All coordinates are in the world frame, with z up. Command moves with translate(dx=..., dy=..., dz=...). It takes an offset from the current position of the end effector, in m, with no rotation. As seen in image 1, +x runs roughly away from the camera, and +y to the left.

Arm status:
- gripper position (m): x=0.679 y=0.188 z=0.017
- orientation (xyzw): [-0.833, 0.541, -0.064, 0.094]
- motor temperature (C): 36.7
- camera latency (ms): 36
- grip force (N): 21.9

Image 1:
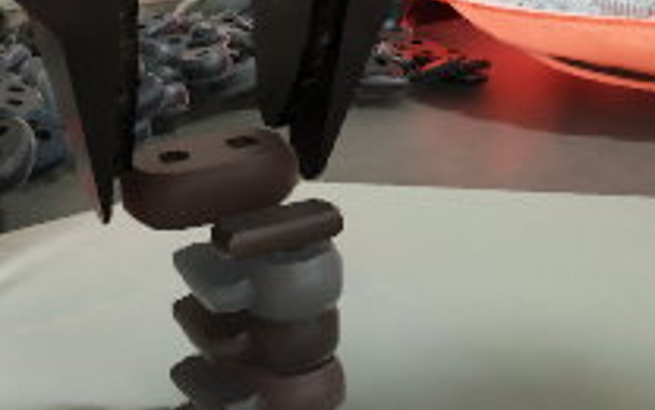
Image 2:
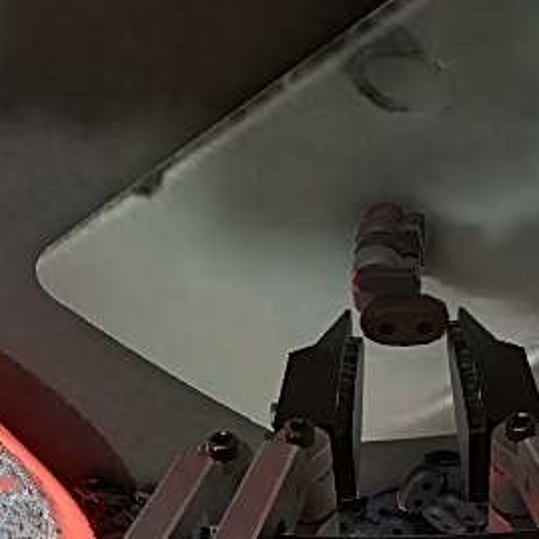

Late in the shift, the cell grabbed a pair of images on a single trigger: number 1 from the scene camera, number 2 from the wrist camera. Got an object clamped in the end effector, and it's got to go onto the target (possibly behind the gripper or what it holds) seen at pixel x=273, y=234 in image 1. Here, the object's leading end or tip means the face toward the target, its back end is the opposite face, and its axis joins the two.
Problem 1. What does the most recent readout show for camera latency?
36 ms
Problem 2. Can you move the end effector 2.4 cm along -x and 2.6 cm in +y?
translate(dx=-0.024, dy=0.026, dz=0.000)
